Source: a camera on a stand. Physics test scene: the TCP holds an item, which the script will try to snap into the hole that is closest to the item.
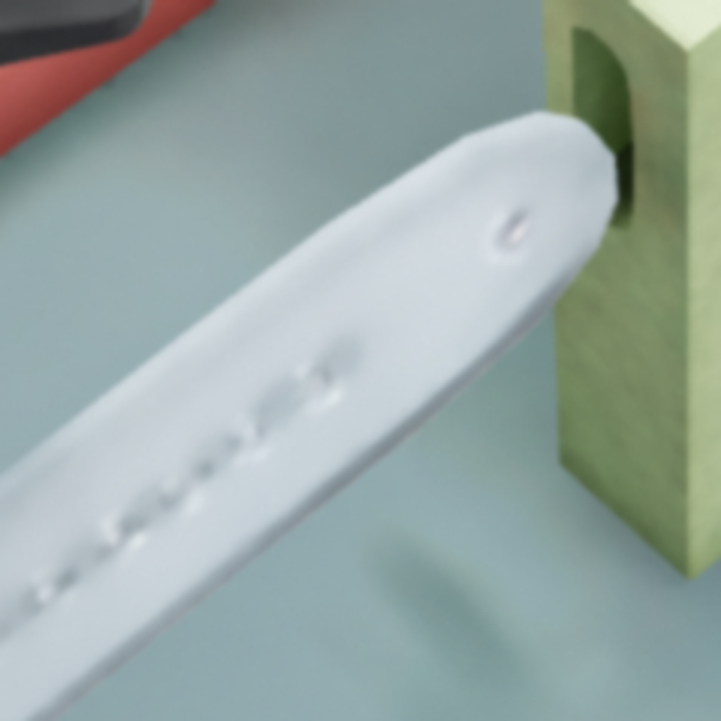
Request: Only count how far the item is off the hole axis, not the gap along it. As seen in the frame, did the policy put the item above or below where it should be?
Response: Below
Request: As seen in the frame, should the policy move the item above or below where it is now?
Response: Above
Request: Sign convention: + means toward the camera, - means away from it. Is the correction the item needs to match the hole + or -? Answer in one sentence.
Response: The correction is -.
